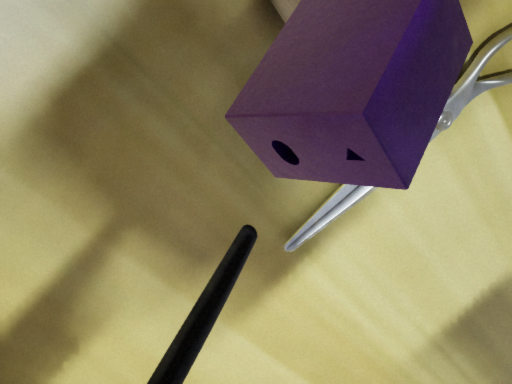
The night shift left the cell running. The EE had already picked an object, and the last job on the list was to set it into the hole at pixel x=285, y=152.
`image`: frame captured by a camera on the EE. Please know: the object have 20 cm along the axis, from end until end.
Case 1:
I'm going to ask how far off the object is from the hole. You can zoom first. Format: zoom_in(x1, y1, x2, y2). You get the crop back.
zoom_in(70, 80, 360, 370)
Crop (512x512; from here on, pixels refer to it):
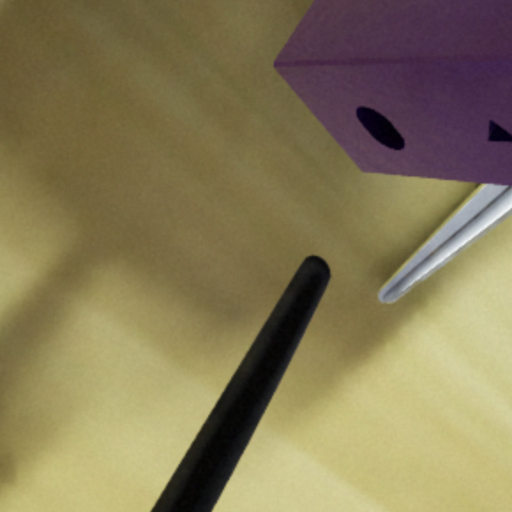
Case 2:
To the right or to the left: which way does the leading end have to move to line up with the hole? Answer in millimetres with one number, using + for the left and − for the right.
1.7
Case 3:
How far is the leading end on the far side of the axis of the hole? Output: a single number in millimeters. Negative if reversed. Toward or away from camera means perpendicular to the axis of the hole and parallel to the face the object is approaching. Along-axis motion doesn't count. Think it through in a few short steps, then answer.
Leading end at (322, 259), hole at (380, 128)
Gap along the axis ≈ 14.6 mm
Pushed straight in, it lands at (380, 157)
Its miss has a component of 24.5 px further from the camera
Scale that way ≈ 3.87 px/mm
Offset = 24.5 / 3.87 = 6.3 mm
Answer: 6.3
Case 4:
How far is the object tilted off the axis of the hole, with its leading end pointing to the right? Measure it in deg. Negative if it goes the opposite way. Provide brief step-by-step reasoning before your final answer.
Leading end at (322, 259)
20 mm back along its center line: (232, 421)
If it were straight, that would be at (231, 421)
The difference has a component of 1.2 px to the right
At about 9.69 px/mm, that's 1.2 / 9.69 = 0.1 mm
Its tail end leans asin(0.1 / 20) = 0° that way
Answer: 0
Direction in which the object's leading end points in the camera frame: [0.47, -0.81, 0.36]
